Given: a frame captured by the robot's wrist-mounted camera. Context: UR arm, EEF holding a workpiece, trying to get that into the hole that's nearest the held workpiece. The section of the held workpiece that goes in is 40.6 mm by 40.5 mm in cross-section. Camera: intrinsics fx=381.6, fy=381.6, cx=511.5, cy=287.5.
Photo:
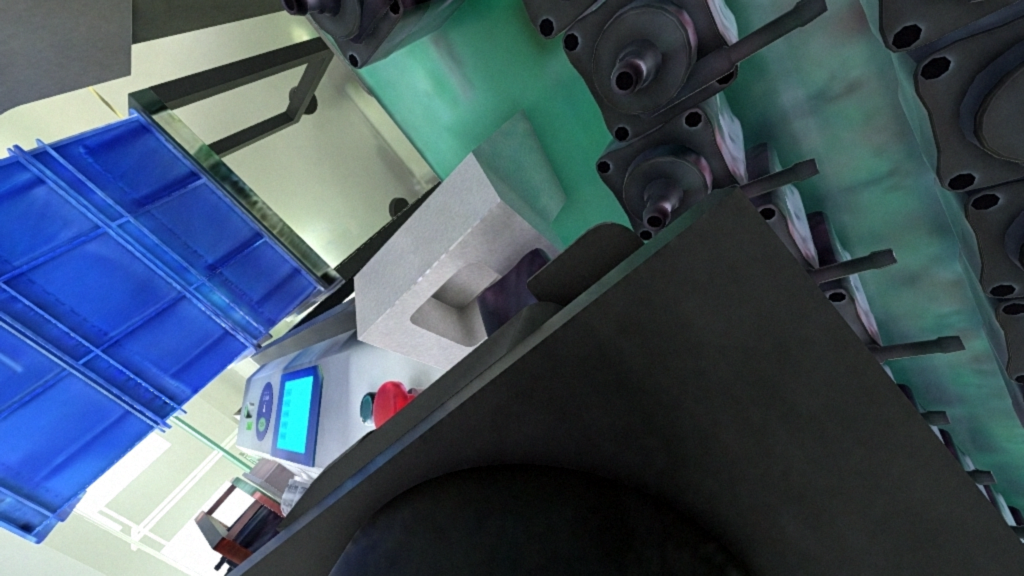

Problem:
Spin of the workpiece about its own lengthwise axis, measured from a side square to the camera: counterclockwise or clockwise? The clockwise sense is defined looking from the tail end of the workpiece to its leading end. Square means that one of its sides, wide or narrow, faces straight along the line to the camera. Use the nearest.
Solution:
counterclockwise

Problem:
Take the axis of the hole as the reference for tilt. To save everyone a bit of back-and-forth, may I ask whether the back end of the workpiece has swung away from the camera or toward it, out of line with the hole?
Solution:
Away

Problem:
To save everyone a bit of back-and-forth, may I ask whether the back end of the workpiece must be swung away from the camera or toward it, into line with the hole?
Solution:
Toward

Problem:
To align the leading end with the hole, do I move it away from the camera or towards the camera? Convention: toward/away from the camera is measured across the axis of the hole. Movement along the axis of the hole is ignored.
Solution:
away

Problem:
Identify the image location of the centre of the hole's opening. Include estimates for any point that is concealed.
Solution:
(471, 308)

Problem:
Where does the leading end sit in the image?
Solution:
(528, 289)

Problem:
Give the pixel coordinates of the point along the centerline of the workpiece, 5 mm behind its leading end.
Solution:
(532, 296)

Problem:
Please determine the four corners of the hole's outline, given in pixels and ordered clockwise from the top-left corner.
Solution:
(404, 321), (471, 256), (532, 297), (471, 349)

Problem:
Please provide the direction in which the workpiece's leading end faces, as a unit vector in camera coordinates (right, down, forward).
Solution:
[-0.33, -0.68, 0.65]

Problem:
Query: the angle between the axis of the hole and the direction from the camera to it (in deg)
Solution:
47 degrees

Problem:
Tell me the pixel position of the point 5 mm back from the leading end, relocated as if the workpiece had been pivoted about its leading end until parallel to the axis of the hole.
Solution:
(532, 296)

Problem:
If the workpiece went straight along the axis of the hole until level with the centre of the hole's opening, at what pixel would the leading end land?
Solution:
(523, 280)

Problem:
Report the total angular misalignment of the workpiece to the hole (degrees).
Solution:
3 degrees
